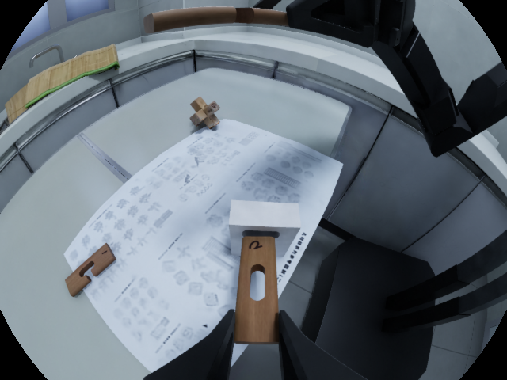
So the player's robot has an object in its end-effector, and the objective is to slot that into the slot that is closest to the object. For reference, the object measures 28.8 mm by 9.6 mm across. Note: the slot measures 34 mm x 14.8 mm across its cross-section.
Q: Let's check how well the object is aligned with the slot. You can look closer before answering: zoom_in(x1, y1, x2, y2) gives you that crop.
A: zoom_in(140, 170, 320, 350)
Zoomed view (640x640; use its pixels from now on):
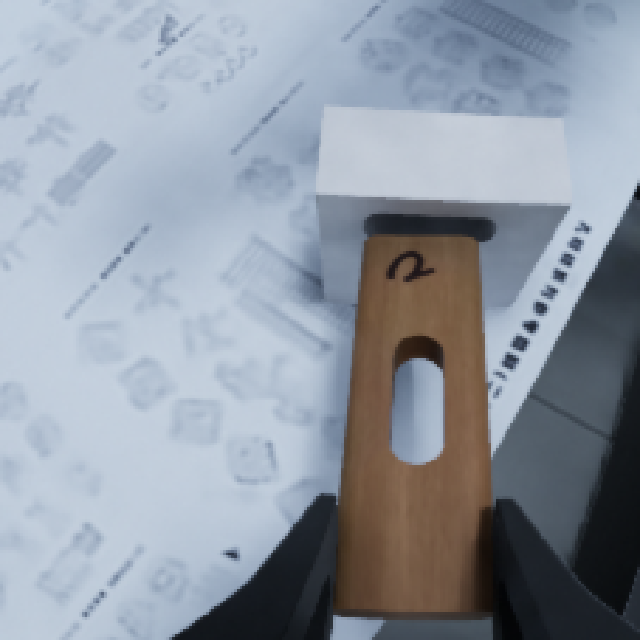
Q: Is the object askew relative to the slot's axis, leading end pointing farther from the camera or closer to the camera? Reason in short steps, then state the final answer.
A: If it were straight, the object would be seen about 65° from end-on
It's seen about 49° from end-on
Its back end leans 65 - 49 = 16° closer to the camera, so its leading end points farther from the camera
Answer: farther
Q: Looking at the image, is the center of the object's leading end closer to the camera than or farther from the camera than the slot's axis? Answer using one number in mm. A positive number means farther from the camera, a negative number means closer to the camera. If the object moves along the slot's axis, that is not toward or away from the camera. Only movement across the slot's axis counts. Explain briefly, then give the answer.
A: Leading end at (421, 248), slot at (429, 229)
Gap along the axis ≈ 5.5 mm
Pushed straight in, it lands at (421, 228)
Its miss has a component of 0.5 px closer to the camera
Scale that way ≈ 1.76 px/mm
Offset = 0.5 / 1.76 = 0.3 mm
Answer: -0.3
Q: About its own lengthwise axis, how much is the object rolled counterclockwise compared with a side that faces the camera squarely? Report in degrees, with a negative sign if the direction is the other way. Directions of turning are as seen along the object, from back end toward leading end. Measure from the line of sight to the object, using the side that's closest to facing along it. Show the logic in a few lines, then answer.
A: Across its leading end, its midline runs from (363, 247) to (478, 248)
Square to the camera, that would run from (363, 247) to (478, 249)
So it's rolled about 1° counterclockwise
Answer: 1
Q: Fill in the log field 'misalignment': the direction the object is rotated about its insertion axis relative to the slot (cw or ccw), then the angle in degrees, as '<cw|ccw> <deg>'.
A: ccw 5
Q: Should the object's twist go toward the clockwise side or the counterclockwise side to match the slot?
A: clockwise
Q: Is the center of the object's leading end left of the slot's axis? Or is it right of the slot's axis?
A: left
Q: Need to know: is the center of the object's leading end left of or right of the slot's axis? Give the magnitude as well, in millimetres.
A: 2.2 mm left
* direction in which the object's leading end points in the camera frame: [0.03, -0.56, 0.83]
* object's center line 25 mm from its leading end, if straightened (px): (420, 344)
